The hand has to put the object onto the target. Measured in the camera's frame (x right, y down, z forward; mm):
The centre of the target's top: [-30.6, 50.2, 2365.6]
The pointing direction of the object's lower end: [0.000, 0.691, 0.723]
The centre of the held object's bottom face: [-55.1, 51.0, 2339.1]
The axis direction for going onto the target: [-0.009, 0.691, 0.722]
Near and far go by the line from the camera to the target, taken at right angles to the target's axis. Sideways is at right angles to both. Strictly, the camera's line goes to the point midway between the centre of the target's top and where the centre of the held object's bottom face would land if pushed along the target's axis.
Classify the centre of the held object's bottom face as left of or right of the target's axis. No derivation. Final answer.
left
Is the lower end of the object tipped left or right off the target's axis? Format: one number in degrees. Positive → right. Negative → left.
1
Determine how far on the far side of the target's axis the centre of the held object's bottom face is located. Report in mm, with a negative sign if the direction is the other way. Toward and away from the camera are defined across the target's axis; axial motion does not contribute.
-18
